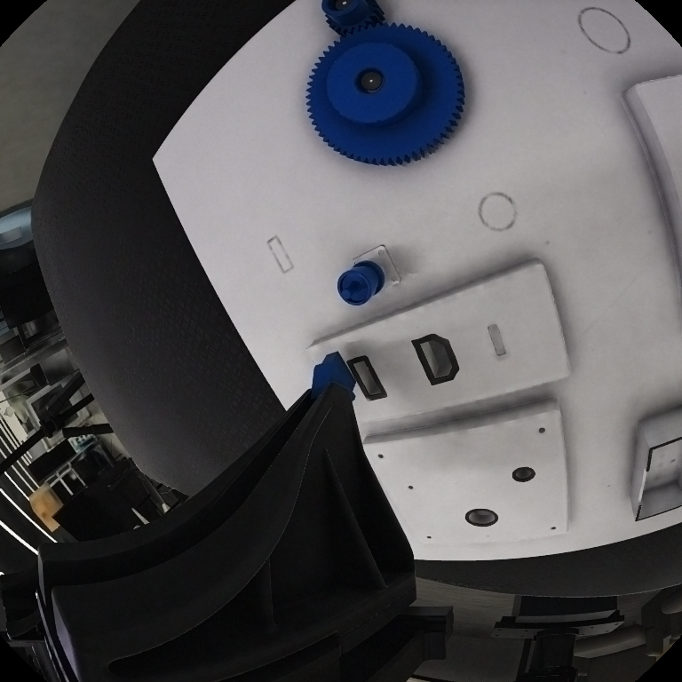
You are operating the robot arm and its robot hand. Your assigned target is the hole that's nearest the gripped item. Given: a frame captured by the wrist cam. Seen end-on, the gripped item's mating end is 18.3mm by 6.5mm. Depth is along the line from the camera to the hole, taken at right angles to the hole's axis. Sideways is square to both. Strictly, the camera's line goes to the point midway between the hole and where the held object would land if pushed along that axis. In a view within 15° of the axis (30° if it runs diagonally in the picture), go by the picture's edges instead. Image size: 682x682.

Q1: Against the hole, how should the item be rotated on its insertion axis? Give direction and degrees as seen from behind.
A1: Anticlockwise 3.0°
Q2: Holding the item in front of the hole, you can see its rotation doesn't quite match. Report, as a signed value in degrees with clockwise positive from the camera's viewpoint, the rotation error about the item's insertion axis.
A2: +3.0 degrees
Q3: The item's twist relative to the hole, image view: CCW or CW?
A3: CW
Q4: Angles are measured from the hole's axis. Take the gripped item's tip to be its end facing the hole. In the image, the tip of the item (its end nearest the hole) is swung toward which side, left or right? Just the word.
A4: left
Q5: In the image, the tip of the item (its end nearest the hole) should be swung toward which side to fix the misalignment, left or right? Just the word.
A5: right
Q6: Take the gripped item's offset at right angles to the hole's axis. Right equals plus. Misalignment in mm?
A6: -13 mm
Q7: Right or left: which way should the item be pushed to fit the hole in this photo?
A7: It should be pushed to the right.
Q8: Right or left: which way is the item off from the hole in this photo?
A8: It's off to the left.
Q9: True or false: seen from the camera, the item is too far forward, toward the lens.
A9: True
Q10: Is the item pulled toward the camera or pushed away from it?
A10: pulled
